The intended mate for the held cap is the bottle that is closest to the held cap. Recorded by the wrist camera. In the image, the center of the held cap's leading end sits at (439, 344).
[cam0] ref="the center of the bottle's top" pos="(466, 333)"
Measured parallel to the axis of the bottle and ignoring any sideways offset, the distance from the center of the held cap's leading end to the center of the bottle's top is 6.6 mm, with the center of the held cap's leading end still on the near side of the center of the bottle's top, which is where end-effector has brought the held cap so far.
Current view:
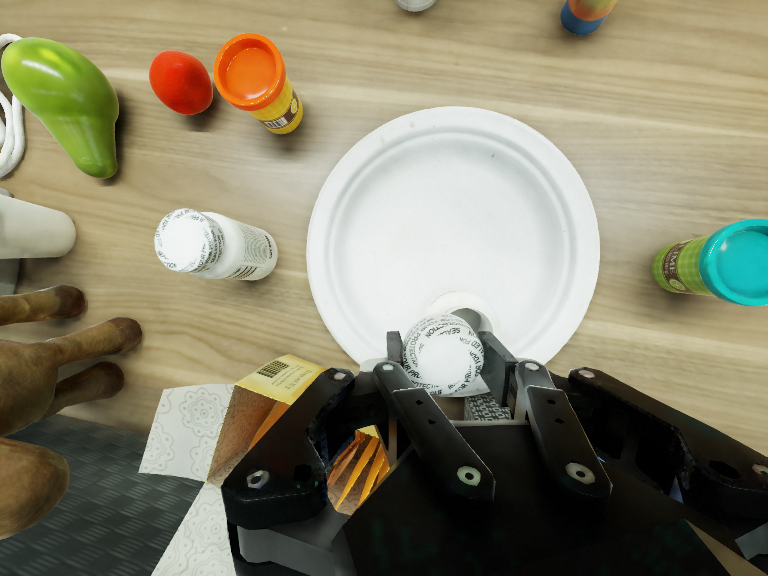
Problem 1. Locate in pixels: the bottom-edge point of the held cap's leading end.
(437, 375)

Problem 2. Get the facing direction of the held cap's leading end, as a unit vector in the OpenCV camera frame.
[0.00, -0.32, 0.95]

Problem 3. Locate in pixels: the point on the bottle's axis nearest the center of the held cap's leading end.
(468, 335)

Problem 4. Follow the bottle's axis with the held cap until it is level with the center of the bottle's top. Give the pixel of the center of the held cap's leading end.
(438, 342)

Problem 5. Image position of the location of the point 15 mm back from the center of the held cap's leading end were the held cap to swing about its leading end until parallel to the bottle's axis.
(440, 350)

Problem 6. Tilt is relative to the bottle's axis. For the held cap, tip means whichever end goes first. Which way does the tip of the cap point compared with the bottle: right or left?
Left

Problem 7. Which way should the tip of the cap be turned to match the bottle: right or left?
Right

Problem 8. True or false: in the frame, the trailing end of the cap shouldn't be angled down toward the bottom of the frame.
True

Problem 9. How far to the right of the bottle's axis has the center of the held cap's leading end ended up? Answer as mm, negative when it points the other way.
-15.4

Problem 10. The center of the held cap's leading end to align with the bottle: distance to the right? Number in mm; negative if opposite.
15.4

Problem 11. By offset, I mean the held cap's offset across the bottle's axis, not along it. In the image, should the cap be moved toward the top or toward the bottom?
Top
